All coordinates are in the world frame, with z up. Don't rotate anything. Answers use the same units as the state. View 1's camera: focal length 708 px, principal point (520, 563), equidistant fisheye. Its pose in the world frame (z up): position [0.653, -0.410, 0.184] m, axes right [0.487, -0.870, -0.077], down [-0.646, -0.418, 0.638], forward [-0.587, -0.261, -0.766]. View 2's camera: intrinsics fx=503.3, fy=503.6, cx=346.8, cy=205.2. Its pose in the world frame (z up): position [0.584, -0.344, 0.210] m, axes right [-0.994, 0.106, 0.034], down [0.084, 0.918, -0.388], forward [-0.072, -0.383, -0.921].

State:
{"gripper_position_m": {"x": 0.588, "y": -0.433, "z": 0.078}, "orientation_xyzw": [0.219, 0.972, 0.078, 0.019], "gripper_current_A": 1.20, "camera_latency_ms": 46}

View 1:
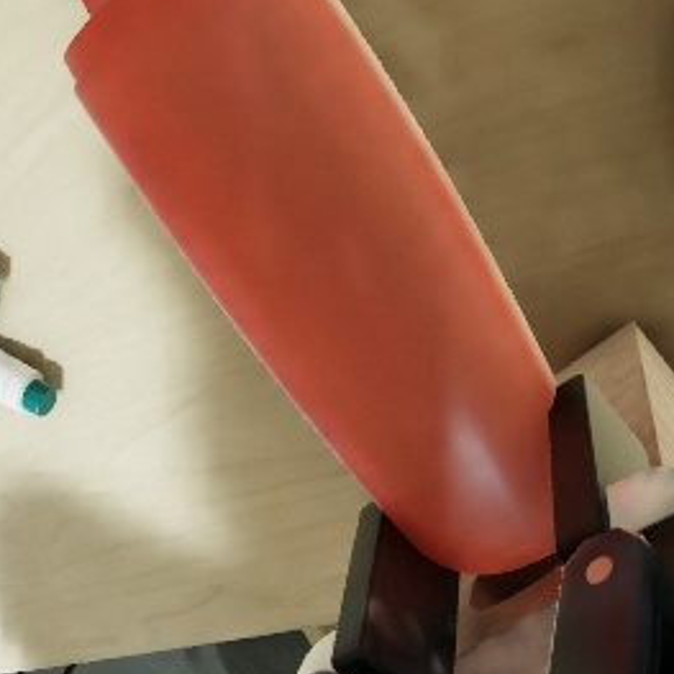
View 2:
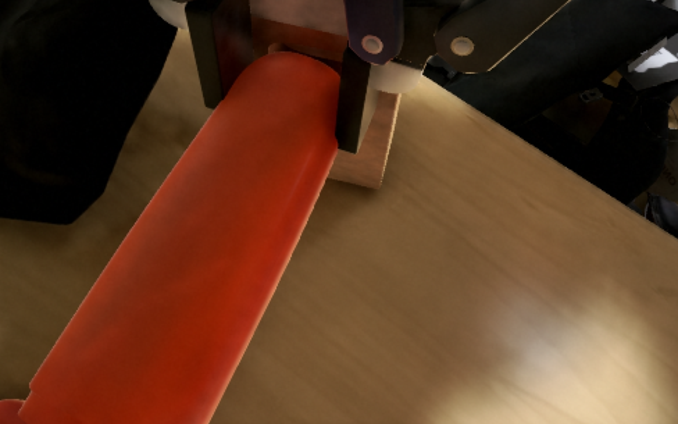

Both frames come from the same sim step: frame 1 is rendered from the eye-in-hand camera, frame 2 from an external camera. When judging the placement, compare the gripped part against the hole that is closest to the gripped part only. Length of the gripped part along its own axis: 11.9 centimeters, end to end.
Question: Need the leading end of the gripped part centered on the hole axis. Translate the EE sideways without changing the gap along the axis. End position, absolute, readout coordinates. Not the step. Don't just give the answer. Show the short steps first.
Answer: Now at {"x": 0.588, "y": -0.433, "z": 0.078}
Move by {"x": -0.001, "y": 0.000, "z": -0.004}
x: 0.588 - 0.001 = 0.587
y: -0.433 + 0.000 = -0.433
z: 0.078 - 0.004 = 0.074
Answer: {"x": 0.587, "y": -0.433, "z": 0.074}
